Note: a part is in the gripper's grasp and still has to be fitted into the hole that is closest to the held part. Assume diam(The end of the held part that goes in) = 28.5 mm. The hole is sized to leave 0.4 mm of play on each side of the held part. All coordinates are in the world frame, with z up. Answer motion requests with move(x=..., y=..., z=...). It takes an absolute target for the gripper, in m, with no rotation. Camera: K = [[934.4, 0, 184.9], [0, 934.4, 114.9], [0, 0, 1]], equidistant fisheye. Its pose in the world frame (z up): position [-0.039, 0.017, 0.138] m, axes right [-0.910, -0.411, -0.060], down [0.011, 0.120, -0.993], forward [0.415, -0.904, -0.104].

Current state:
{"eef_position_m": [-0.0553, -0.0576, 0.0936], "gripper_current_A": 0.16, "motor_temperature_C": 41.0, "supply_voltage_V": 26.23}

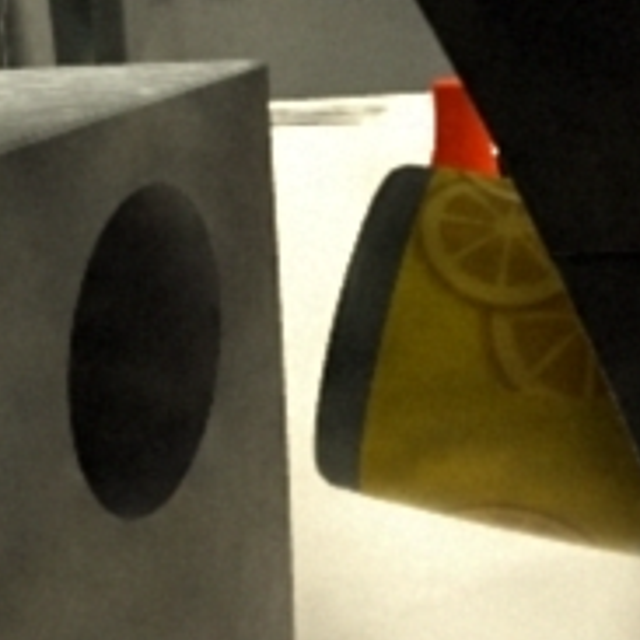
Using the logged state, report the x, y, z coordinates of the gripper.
[-0.0553, -0.0576, 0.0936]
